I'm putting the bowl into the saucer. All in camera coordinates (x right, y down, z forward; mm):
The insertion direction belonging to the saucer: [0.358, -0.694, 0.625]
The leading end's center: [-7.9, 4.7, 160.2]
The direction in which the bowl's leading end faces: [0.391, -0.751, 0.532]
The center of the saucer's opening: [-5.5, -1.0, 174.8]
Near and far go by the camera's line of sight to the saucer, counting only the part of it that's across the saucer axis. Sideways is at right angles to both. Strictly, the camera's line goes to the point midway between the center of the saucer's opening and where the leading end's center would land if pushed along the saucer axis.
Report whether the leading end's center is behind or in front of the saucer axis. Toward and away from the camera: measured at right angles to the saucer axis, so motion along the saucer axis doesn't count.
in front
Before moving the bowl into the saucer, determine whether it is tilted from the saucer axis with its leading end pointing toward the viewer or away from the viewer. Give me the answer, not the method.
toward
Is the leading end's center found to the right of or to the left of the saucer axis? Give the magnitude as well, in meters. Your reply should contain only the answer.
right, 0.0002 m
